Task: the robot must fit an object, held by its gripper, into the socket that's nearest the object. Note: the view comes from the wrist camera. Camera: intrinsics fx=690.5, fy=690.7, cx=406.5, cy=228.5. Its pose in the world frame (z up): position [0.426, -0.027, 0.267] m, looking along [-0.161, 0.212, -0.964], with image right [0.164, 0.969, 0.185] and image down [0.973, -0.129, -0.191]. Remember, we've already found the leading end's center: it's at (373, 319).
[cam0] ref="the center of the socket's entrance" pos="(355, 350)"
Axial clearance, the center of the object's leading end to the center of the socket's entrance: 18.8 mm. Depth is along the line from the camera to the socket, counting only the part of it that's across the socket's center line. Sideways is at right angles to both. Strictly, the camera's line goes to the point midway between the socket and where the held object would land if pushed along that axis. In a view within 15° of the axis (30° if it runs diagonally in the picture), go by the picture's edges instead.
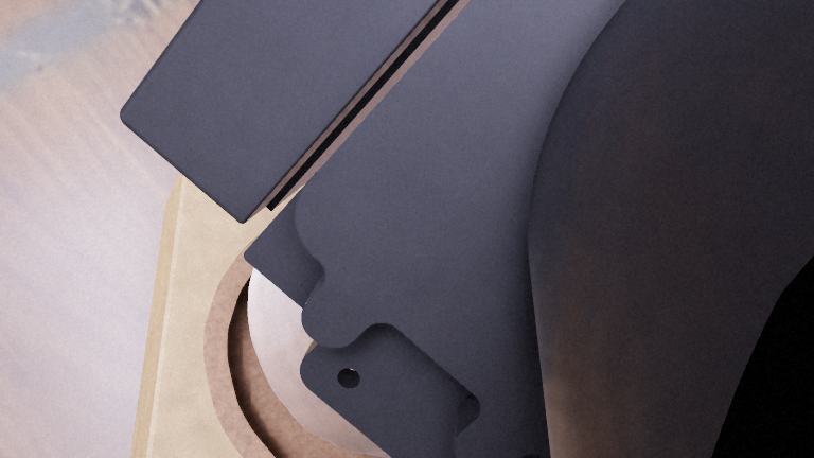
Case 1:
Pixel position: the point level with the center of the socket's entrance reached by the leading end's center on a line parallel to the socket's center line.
(346, 336)
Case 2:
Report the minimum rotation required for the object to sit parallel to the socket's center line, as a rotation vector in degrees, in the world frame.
[5, 2, 0]
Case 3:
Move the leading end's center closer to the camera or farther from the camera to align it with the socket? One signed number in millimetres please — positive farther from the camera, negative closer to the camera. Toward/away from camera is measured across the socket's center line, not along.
0.3
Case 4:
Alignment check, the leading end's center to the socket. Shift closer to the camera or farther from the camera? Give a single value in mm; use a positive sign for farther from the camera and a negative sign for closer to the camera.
0.3
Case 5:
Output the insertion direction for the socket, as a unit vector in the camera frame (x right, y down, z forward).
[-0.46, 0.37, 0.81]
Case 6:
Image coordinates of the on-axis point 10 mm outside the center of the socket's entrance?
(370, 342)
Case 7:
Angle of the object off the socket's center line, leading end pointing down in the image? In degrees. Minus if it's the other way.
0
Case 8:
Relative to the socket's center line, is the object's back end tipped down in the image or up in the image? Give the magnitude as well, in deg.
0°
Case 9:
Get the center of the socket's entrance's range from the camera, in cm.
20.2 cm
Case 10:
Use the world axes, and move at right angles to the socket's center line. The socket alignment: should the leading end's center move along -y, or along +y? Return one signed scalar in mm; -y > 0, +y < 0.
-2.0
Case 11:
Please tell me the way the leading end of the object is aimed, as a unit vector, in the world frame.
[0.19, -0.40, -0.90]
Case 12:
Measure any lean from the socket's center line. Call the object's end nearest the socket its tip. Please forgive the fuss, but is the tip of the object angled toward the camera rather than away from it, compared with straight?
Yes
